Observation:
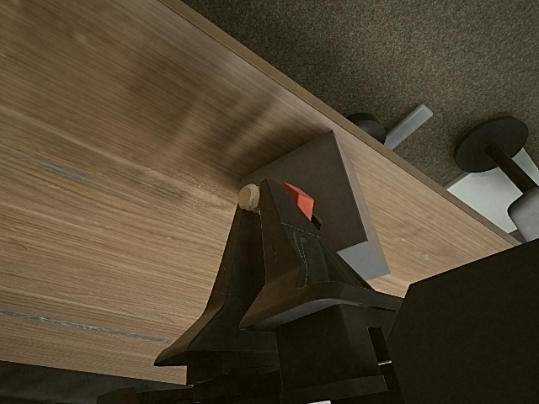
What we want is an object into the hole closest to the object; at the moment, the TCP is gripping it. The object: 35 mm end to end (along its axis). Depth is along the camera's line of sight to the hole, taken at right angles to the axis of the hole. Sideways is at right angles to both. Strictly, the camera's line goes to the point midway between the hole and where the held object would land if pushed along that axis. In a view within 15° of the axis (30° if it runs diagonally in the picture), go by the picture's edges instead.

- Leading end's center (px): (294, 212)
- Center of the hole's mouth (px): (298, 230)
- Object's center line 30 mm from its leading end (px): (253, 198)
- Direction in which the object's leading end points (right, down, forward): [0.71, 0.25, 0.66]
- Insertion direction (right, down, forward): [0.55, 0.58, 0.60]
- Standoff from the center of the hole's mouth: 17 mm
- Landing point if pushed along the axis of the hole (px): (309, 229)
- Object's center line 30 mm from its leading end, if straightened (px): (263, 177)
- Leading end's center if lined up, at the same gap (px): (283, 215)
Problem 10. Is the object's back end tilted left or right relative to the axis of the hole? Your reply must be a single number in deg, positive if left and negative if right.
20
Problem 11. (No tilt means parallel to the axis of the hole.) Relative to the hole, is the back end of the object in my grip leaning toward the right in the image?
No
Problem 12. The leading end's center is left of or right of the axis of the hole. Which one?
Right
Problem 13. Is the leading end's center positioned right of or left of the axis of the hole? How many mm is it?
Right, 5 mm
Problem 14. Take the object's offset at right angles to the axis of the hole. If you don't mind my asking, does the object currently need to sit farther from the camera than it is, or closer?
farther
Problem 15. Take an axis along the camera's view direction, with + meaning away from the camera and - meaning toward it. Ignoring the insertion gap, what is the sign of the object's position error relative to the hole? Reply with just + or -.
-
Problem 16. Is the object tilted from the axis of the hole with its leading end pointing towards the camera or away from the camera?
Away
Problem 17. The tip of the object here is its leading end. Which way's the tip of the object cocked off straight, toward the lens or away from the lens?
Away
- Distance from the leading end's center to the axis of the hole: 7 mm
